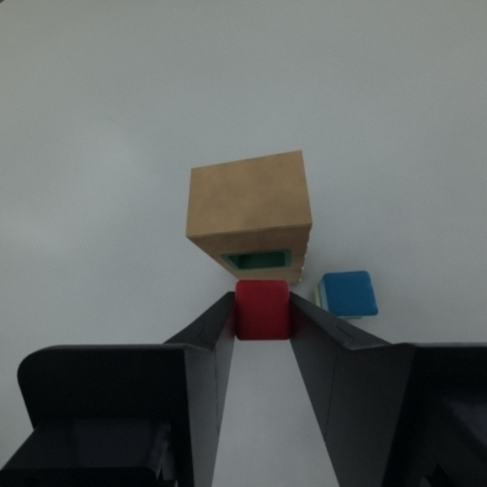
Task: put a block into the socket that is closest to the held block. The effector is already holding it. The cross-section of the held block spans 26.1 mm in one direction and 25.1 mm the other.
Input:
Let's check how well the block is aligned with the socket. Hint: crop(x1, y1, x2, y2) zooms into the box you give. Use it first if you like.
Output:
crop(170, 210, 320, 360)
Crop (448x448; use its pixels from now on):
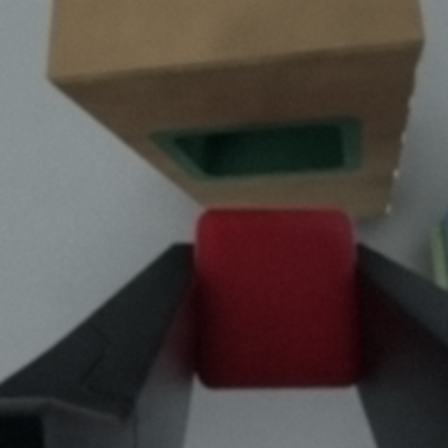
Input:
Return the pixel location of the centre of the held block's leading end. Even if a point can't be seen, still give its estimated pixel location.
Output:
(266, 214)
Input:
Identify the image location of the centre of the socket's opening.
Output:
(264, 154)
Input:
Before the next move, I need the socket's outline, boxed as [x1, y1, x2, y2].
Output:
[167, 122, 345, 177]
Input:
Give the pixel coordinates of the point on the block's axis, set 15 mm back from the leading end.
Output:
(268, 304)
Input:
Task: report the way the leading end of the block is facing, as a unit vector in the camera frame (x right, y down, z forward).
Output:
[0.00, -0.96, 0.27]
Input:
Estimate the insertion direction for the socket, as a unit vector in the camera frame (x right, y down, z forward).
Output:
[-0.02, -0.93, 0.36]
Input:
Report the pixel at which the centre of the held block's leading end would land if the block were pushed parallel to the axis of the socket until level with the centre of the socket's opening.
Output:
(263, 149)
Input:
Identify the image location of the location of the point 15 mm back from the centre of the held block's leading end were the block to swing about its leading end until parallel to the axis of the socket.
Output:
(270, 304)
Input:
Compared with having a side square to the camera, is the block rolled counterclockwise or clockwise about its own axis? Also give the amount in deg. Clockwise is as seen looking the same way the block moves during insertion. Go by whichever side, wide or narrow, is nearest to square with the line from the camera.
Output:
7.9° clockwise
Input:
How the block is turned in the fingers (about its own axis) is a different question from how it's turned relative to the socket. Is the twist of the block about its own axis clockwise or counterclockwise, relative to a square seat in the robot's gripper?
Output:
clockwise
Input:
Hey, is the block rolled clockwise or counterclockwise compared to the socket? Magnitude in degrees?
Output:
15.6° clockwise
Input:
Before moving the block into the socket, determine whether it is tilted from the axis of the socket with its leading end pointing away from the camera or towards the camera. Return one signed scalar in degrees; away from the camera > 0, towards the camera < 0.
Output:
-4.9
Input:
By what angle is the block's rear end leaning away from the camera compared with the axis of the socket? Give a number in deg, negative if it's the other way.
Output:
4.9
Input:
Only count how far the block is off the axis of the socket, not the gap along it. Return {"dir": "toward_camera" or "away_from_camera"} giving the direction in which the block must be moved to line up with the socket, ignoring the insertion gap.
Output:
{"dir": "away_from_camera"}
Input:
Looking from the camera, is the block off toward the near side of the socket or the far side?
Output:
Near side
